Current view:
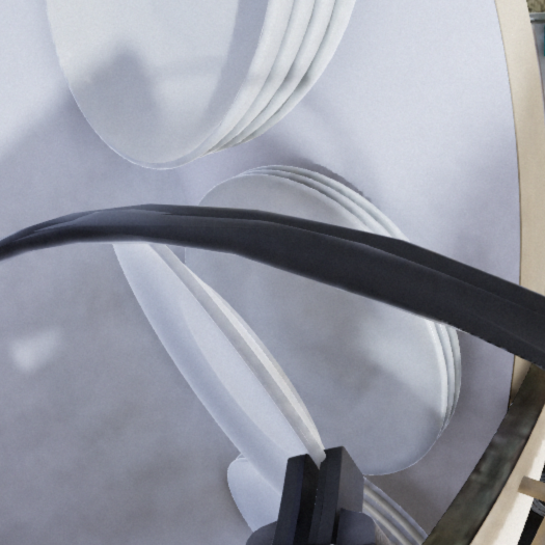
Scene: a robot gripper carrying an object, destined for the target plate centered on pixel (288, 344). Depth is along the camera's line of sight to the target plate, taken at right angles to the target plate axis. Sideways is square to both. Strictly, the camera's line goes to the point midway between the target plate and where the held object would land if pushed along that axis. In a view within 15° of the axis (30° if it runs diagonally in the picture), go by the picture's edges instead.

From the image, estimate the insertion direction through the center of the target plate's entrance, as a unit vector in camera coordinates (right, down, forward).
[0.72, -0.42, 0.55]

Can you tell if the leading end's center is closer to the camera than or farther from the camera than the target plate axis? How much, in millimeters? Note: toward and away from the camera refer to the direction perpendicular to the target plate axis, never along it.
Closer, 15.0 mm

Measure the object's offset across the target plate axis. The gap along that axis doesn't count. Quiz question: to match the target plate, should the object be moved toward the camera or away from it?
Away from it

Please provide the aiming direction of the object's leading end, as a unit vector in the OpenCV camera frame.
[0.78, -0.52, 0.34]

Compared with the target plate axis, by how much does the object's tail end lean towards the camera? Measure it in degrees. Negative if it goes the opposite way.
-14

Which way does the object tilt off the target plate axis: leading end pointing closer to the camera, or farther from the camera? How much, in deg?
Closer, 14°

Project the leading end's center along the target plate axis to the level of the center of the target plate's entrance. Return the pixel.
(297, 335)

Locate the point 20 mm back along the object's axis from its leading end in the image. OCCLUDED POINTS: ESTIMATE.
(217, 393)
